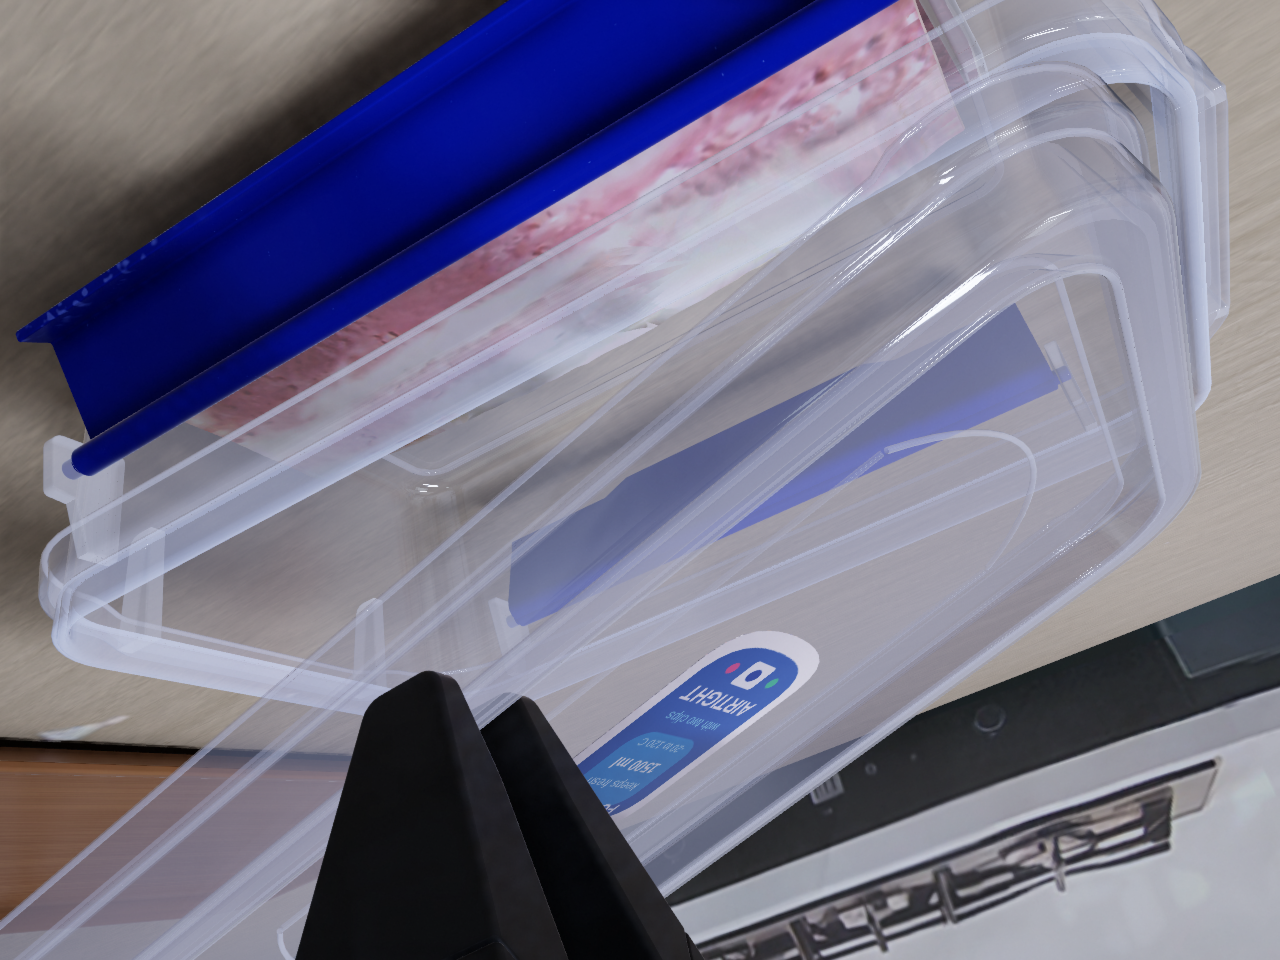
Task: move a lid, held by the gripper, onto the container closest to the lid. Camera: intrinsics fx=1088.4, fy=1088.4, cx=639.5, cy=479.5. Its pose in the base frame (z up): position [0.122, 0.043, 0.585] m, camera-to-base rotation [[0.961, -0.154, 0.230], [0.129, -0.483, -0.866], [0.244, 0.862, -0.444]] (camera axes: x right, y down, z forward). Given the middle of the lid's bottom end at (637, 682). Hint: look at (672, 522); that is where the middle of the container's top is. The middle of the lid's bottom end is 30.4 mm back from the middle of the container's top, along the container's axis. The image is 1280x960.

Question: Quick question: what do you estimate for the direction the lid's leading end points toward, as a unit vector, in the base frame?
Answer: [-0.22, -0.16, -0.96]
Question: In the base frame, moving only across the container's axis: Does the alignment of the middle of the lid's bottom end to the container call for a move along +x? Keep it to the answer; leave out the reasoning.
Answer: Yes
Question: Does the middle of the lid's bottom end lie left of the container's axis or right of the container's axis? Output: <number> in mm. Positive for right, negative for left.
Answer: -14.0
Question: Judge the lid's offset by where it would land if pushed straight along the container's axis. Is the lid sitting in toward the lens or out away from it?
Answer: in
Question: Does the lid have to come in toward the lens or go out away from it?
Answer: out
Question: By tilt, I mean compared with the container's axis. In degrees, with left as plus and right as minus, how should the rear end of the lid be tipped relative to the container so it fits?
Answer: +15°
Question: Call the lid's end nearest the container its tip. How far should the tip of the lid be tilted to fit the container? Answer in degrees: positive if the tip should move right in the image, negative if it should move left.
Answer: +15°
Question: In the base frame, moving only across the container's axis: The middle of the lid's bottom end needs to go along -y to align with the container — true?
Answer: Yes
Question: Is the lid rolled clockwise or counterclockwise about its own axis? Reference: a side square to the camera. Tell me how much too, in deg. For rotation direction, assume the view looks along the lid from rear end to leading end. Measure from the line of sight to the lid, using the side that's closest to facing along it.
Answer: Counterclockwise, 19°
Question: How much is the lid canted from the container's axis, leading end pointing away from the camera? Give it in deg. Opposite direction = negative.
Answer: 6
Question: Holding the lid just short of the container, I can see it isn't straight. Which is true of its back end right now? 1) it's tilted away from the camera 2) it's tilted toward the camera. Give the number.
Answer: 2
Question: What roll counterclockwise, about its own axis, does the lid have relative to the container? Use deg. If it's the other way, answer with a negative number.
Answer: 0
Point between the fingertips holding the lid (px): (438, 699)
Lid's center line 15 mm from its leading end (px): (679, 755)
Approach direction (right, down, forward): [-0.24, -0.86, 0.44]
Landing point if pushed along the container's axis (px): (598, 529)
